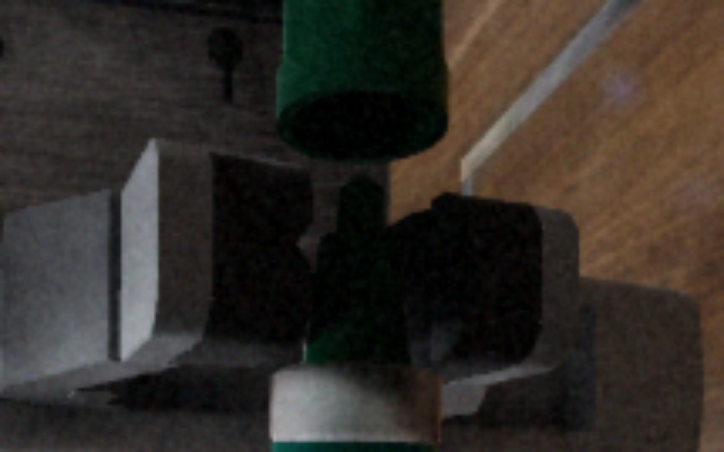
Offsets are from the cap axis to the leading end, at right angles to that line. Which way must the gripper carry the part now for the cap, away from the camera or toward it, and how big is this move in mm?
Away from the camera, 3.3 mm.
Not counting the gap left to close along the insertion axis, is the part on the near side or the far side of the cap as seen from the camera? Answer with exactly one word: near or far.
near
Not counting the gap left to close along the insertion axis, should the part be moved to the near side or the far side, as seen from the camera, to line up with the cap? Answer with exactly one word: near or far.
far
